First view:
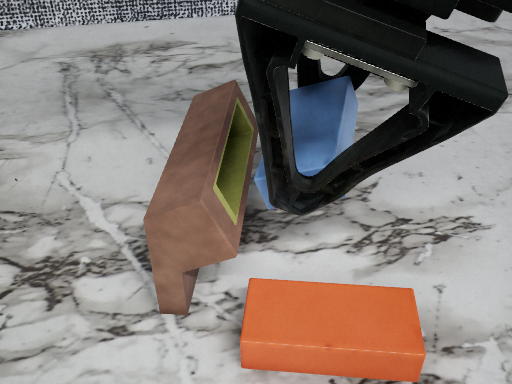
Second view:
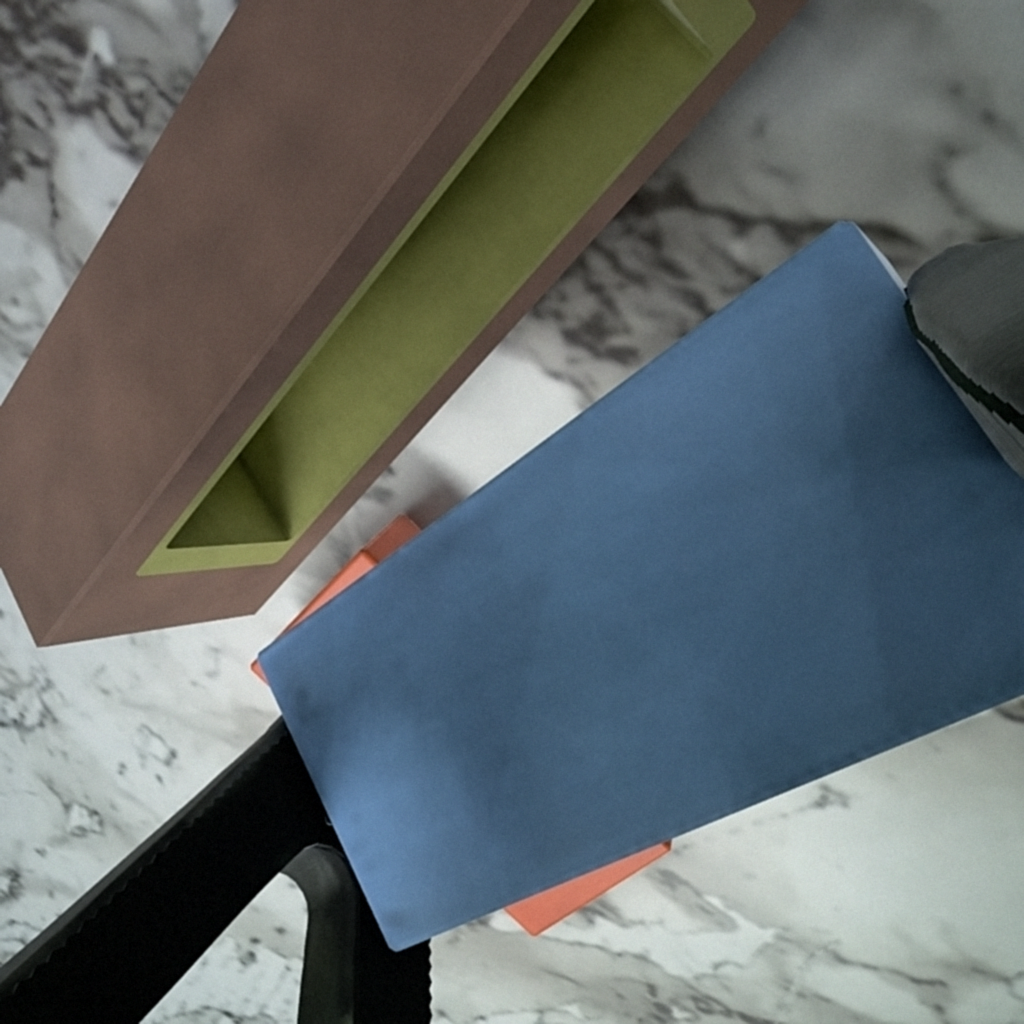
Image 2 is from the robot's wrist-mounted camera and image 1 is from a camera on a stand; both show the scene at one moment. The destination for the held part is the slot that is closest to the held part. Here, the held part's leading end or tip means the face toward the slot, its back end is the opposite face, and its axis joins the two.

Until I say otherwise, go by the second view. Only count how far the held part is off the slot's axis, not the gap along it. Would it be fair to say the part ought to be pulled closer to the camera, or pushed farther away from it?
pulled

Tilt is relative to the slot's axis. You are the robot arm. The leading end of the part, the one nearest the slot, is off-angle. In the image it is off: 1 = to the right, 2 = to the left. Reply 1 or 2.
1

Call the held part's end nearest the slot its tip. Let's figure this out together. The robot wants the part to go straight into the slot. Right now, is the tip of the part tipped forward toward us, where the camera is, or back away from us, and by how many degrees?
Forward toward us, 7 degrees.

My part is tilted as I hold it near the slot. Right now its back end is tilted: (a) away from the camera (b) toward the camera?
a

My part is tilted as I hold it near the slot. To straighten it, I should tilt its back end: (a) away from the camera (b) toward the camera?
b
